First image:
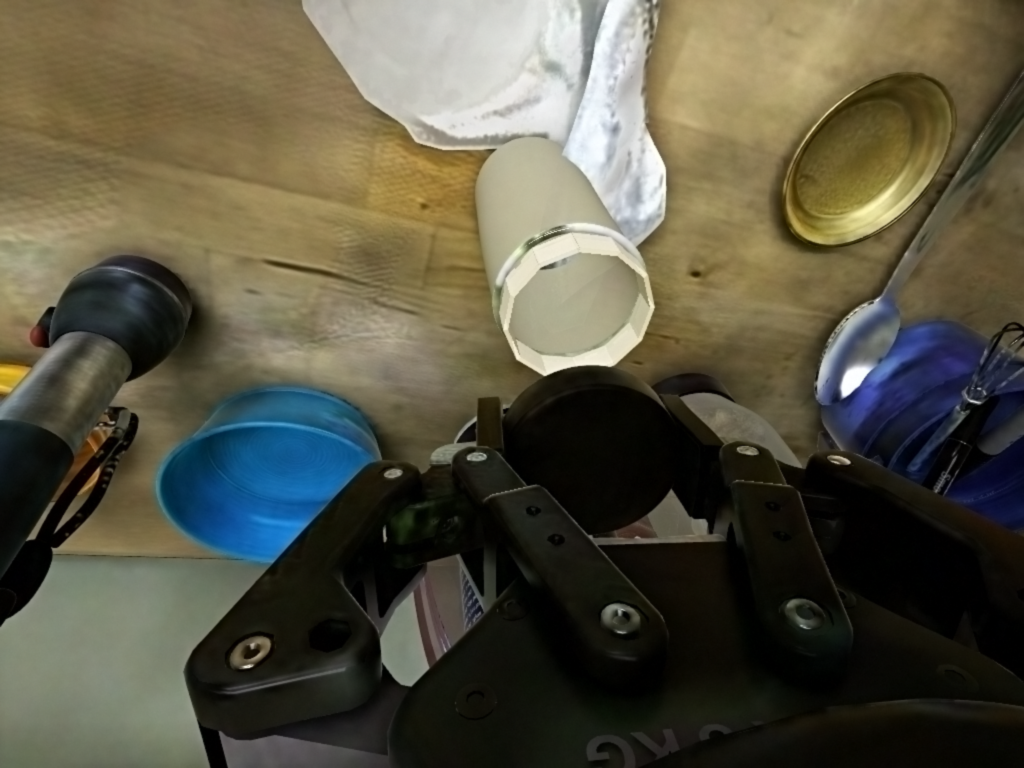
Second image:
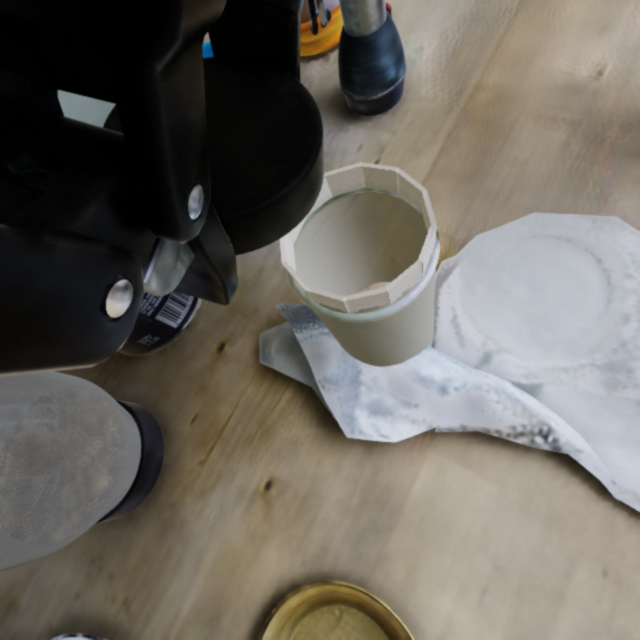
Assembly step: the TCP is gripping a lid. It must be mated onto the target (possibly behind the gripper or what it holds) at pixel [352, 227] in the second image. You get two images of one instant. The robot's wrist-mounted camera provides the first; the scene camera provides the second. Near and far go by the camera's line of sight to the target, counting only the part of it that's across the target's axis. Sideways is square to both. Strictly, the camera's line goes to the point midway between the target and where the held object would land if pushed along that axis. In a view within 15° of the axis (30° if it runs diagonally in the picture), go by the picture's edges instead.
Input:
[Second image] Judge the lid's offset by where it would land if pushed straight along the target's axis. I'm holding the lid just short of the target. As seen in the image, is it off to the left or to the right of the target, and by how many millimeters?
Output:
To the left, 23 mm
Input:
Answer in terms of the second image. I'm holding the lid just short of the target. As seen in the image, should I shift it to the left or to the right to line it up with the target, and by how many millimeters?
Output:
To the right, 23 mm
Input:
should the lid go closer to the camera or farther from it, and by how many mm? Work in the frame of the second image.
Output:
closer to the camera, 19 mm
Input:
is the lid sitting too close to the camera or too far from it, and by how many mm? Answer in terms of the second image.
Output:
too far from the camera, 19 mm
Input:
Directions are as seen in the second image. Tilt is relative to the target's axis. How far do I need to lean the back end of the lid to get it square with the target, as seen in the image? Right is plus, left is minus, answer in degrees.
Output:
-13°
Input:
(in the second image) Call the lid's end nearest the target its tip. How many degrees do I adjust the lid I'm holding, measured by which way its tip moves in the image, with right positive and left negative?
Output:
13°
